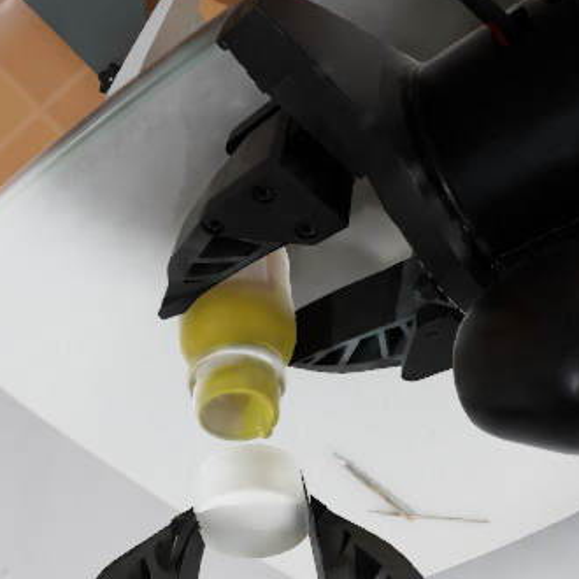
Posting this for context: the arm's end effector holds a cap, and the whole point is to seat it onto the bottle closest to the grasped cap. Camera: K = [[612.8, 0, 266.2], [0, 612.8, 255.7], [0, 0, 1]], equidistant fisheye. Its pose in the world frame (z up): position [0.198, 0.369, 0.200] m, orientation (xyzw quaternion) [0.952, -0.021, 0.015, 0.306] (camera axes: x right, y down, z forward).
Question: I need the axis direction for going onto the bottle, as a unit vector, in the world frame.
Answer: [0.00, 0.00, -1.00]
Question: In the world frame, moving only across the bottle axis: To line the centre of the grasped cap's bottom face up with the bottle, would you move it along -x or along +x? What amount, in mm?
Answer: -x, 3 mm
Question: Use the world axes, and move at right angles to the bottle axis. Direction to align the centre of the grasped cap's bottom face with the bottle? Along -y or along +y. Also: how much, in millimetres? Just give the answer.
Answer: 0 mm
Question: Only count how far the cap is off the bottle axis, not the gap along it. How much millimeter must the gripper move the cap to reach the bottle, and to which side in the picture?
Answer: 3 mm to the left
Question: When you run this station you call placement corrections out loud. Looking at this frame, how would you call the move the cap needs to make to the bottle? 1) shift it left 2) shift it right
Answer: 1
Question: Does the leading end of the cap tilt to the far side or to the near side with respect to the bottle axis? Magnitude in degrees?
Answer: Far side, 7.1°
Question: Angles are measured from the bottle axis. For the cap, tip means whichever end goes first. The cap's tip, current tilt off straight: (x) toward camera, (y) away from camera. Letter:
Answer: y
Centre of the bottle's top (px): (239, 419)
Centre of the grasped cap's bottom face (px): (251, 481)
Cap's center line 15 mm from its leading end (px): (252, 524)
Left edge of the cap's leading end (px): (195, 482)
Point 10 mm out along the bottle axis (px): (240, 445)
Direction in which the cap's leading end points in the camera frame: [-0.04, -0.48, 0.88]
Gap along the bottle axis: 23 mm
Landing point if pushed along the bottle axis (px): (249, 419)
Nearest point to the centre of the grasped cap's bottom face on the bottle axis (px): (240, 481)
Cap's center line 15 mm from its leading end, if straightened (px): (252, 527)
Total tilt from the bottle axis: 7.1°
